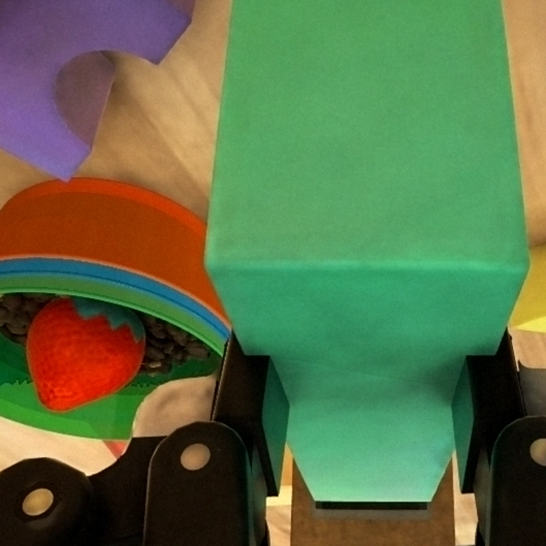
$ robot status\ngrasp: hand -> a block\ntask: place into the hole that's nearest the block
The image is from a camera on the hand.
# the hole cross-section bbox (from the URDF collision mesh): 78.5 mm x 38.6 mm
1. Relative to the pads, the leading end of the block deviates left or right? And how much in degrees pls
left, 0.8°
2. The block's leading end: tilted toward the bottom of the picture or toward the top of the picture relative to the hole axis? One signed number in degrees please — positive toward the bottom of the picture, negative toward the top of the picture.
7.1
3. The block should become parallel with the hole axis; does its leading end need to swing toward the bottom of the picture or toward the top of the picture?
up
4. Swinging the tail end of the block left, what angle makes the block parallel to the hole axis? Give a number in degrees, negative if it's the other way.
-0.7
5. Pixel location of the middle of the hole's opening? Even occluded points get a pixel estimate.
(370, 397)
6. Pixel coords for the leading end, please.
(371, 387)
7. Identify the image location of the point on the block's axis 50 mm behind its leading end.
(370, 326)
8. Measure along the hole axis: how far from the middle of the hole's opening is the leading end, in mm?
Can't tell exactly when looking along the axis: probably 1 to 27 mm. A look from the side would help.
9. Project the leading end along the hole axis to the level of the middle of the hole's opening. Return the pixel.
(371, 397)
